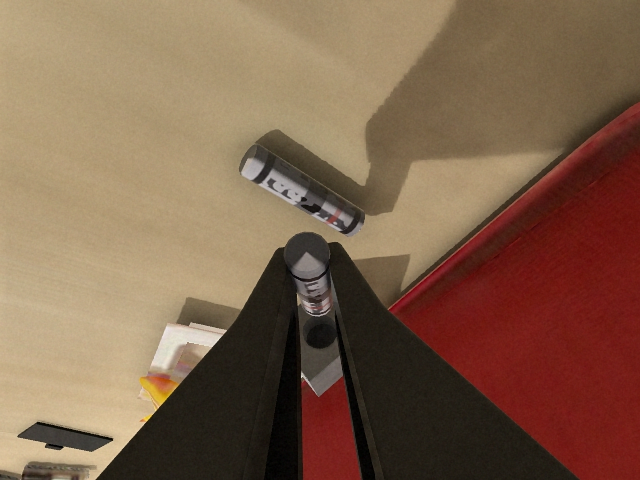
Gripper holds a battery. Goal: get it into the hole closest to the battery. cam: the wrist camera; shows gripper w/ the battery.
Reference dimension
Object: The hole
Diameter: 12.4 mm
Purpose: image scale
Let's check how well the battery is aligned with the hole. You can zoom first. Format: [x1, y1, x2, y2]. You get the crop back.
[270, 260, 410, 400]
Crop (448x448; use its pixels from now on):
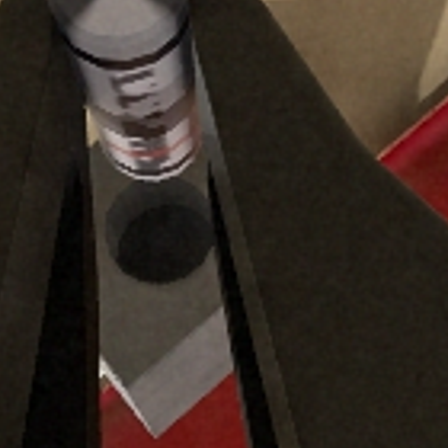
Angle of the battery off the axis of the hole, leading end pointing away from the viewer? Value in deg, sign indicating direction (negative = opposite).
7
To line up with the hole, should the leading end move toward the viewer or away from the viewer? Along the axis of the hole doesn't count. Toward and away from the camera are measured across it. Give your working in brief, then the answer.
Leading end at (152, 132), hole at (159, 228)
Gap along the axis ≈ 22.1 mm
Pushed straight in, it lands at (172, 202)
Its miss has a component of 20.5 px away from the viewer
Scale that way ≈ 8.61 px/mm
Offset = 20.5 / 8.61 = 2.4 mm
Answer: Toward
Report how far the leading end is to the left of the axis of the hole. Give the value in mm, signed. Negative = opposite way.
-2.3
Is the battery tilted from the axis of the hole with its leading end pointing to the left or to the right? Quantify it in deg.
1° left
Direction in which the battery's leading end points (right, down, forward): [0.05, 0.38, 0.92]
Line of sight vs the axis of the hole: 18°
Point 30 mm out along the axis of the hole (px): (127, 132)
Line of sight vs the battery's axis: 15°
